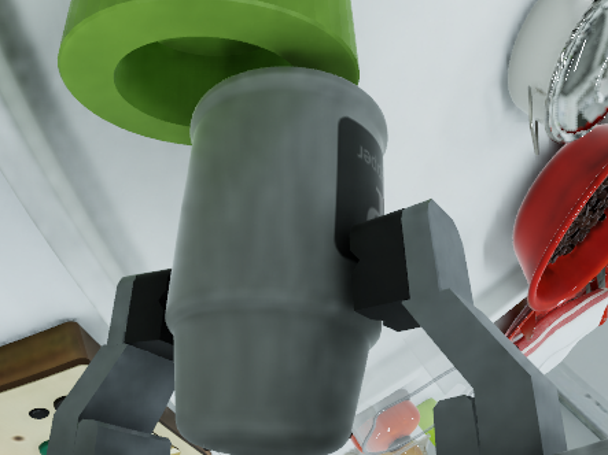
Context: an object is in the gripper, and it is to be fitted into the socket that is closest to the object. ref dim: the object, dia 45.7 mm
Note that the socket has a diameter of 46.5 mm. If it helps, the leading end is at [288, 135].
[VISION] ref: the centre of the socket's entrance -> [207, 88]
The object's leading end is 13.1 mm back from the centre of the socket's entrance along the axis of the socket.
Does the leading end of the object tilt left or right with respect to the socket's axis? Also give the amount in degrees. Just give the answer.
Right, 6 degrees

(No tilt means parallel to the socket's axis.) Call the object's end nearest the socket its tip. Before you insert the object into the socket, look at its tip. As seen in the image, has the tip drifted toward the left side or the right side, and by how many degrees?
The right side, 6 degrees

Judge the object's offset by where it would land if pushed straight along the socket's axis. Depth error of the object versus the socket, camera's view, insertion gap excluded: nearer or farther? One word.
nearer

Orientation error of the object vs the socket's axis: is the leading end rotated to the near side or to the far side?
Far side

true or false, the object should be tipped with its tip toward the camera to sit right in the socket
true
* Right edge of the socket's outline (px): [301, 89]
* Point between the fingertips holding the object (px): [276, 252]
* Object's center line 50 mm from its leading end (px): [272, 334]
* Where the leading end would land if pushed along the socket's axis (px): [287, 87]
